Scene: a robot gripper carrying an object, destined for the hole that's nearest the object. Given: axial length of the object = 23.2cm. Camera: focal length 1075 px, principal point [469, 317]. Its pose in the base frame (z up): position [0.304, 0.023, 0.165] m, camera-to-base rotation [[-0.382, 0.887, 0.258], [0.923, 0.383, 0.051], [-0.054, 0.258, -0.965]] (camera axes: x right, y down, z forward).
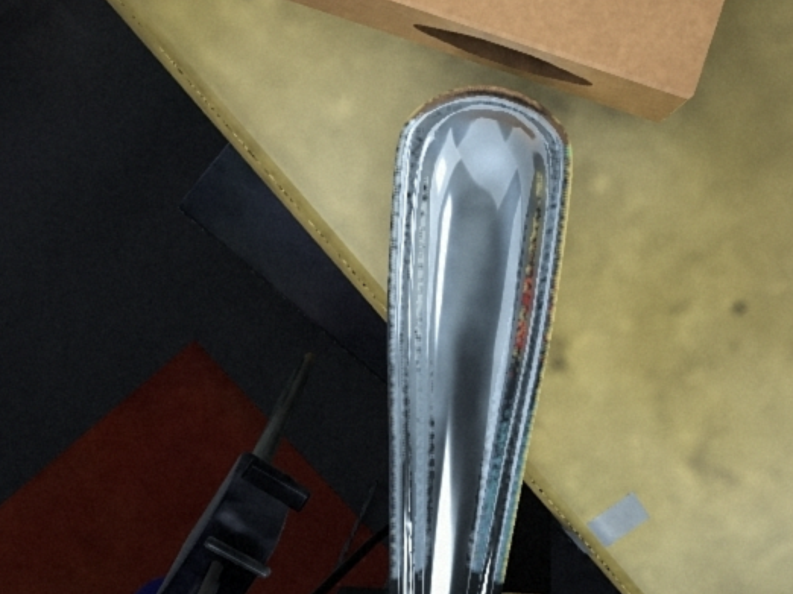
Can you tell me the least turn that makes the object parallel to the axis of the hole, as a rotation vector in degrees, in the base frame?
[3, 1, -12]
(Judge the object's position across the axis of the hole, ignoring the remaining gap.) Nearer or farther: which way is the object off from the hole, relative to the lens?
Farther
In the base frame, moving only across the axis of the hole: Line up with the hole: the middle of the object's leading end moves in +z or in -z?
+z
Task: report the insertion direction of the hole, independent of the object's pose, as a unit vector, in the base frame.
[-0.96, -0.08, -0.26]
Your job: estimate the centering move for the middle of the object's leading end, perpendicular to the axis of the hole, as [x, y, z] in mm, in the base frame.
[-0.7, 0.2, 2.6]
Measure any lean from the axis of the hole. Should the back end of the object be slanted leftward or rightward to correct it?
It should be slanted leftward.
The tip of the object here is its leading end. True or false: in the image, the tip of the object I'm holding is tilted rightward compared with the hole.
False
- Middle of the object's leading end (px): [491, 85]
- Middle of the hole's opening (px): [502, 55]
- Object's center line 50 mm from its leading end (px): [451, 508]
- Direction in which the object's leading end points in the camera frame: [0.09, -1.00, 0.00]
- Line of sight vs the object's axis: 78°
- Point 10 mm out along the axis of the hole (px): [476, 138]
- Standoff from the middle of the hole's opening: 3.2 mm
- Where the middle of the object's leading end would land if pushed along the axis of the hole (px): [499, 60]
